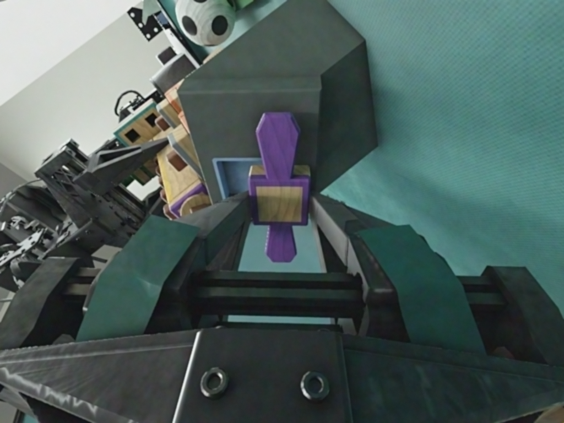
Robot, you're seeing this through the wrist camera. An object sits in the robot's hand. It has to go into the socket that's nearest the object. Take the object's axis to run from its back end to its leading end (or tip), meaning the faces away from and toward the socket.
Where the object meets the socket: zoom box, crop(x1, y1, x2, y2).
crop(150, 70, 360, 280)
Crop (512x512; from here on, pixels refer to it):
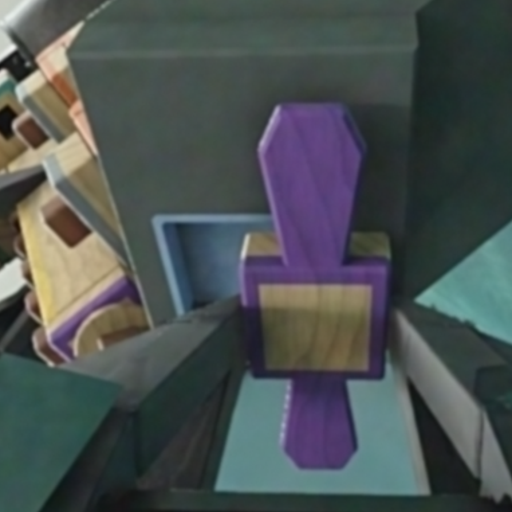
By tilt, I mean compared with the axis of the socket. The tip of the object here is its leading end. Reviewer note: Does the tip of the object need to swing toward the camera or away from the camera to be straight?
The tip needs to swing 8° toward the camera.
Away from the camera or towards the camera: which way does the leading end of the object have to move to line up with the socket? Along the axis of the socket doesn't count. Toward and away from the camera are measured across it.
away
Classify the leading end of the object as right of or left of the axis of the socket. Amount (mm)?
18.0 mm right
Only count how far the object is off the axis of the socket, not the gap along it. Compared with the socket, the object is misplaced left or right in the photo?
Right
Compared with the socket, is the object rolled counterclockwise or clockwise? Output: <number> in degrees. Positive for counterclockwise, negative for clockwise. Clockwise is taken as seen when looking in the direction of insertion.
-1
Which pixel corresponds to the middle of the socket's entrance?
(244, 278)
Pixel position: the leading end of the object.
(318, 288)
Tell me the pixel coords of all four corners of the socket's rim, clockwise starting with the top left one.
(160, 221), (310, 220), (317, 327), (187, 326)
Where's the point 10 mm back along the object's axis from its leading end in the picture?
(317, 313)
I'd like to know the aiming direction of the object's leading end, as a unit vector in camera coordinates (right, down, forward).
[0.03, -0.63, 0.77]
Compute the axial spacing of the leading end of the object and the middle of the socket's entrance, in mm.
4.4
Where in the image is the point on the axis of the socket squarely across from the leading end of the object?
(241, 290)
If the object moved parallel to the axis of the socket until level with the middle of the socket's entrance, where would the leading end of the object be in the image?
(319, 275)
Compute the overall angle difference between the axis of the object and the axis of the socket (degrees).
8
